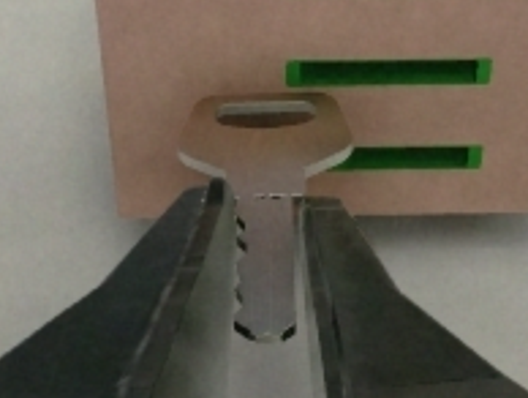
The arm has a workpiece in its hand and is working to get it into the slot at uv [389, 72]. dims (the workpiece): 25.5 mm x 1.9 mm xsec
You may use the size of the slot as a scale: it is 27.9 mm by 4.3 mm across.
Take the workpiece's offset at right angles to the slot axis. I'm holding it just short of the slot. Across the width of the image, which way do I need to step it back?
To the right.
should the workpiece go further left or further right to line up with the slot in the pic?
further right
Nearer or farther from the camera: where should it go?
nearer
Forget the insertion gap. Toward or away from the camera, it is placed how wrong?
Too far away from the camera
